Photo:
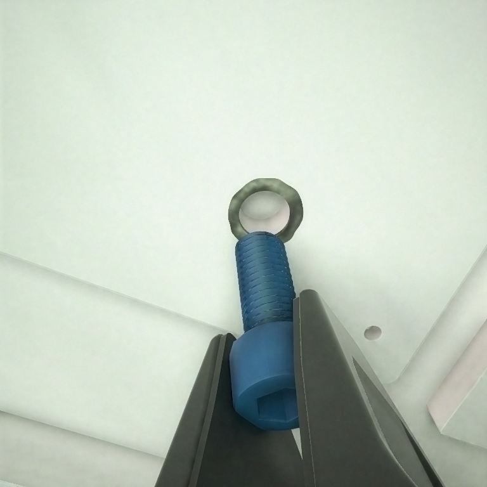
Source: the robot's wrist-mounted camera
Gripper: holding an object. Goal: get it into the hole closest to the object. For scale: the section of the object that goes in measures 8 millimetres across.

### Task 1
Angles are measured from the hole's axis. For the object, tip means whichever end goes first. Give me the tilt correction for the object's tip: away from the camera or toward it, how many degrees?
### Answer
Away from the camera, 18°

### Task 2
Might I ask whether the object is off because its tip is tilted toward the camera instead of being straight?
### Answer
Yes

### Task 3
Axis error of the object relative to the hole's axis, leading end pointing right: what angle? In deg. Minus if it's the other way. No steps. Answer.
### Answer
0

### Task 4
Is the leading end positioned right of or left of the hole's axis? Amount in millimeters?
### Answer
2 mm left

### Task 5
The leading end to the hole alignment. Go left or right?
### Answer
right

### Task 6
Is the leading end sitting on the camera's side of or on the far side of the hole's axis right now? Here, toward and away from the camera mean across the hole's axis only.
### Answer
far side

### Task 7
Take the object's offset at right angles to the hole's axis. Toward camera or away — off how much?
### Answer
3 mm away from the camera.
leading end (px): (259, 249)
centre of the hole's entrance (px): (264, 215)
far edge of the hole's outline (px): (268, 239)
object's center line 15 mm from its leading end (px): (271, 320)
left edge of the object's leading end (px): (234, 254)
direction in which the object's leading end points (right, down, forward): [-0.09, -0.65, 0.75]
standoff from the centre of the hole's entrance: 8 mm
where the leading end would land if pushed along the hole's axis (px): (256, 231)
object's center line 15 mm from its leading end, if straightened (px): (267, 295)
